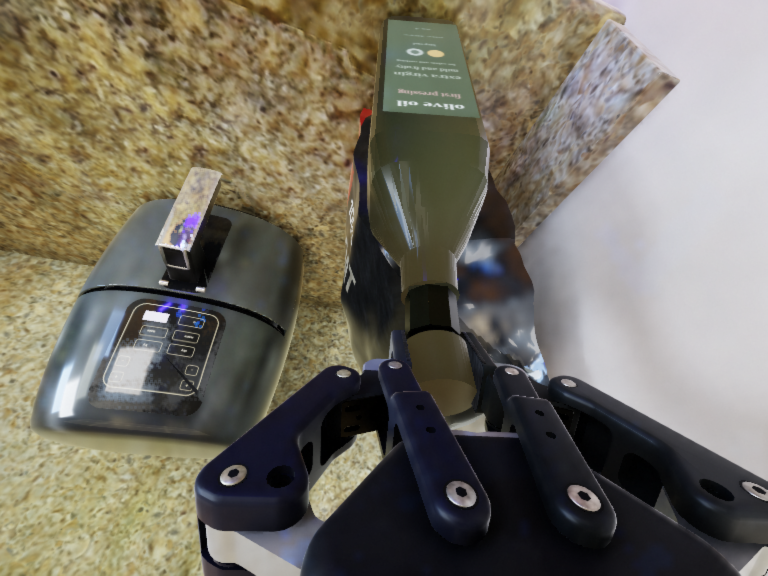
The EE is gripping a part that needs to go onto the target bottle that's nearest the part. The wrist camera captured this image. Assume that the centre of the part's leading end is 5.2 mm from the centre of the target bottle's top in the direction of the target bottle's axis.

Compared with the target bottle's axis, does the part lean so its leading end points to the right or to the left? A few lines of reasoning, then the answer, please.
Leading end at [433, 350]
20 mm back along its center line: [438, 387]
If it were straight, that would be at [435, 392]
The difference has a component of 2.6 px to the right
At about 2.27 px/mm, that's 2.6 / 2.27 = 1.1 mm
Its tail end leans asin(1.1 / 20) = 3° that way, so its leading end points to the left
=> left
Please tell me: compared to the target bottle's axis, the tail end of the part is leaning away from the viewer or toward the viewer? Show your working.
Leading end at [433, 350]
20 mm back along its center line: [438, 387]
If it were straight, that would be at [435, 392]
The difference has a component of 3.0 px toward the viewer
At about 0.68 px/mm, that's 3.0 / 0.68 = 4.4 mm
Its tail end leans asin(4.4 / 20) = 13° that way, so its leading end points away from the viewer
=> toward
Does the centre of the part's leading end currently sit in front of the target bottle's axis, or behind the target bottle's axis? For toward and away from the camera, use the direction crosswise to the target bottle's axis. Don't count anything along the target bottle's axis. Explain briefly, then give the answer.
Leading end at [433, 350], target bottle at [432, 337]
Gap along the axis ≈ 5.2 mm
Pushed straight on, it lands at [432, 340]
Its miss has a component of 3.5 px away from the viewer
Scale that way ≈ 0.88 px/mm
Offset = 3.5 / 0.88 = 4.0 mm
=> behind
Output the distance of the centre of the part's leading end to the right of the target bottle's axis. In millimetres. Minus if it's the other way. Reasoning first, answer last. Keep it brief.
Leading end at [433, 350], target bottle at [432, 337]
Gap along the axis ≈ 5.2 mm
Pushed straight on, it lands at [432, 340]
Its miss has a component of 0.2 px to the right
Scale that way ≈ 2.07 px/mm
Offset = 0.2 / 2.07 = 0.1 mm
=> 0.1
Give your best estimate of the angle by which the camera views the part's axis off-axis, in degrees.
54 degrees
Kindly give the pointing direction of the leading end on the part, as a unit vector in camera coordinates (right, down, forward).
[0.00, -0.68, 0.73]
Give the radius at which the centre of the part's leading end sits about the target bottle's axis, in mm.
4.0 mm
